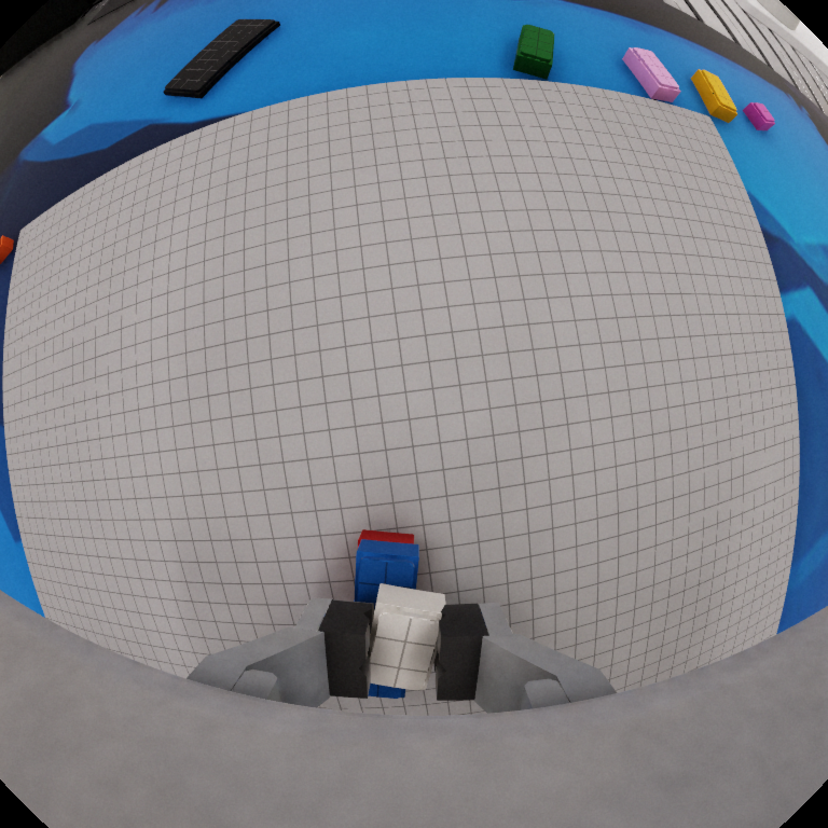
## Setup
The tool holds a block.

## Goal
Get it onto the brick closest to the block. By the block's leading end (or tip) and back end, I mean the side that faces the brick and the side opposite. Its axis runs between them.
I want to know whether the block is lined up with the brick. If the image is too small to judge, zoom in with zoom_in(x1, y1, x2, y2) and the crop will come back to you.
zoom_in(170, 400, 530, 760)
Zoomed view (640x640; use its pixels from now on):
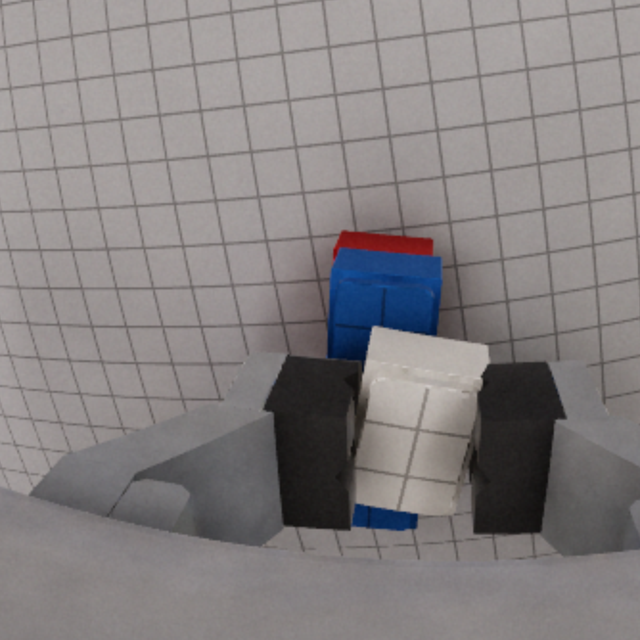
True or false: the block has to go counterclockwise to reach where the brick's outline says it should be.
True.
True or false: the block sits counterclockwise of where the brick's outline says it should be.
False.
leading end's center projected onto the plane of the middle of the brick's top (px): (415, 394)
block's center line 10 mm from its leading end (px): (412, 446)
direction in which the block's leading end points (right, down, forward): [0.00, -0.02, 1.00]
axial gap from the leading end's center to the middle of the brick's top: 3.2 mm
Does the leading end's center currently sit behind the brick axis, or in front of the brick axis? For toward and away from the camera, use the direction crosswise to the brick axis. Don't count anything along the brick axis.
in front
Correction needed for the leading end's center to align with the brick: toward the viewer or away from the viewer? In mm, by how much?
away, 5.8 mm
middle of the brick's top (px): (375, 422)
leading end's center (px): (414, 406)
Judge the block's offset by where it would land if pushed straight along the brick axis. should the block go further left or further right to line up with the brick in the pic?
further left
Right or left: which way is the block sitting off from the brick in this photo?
right
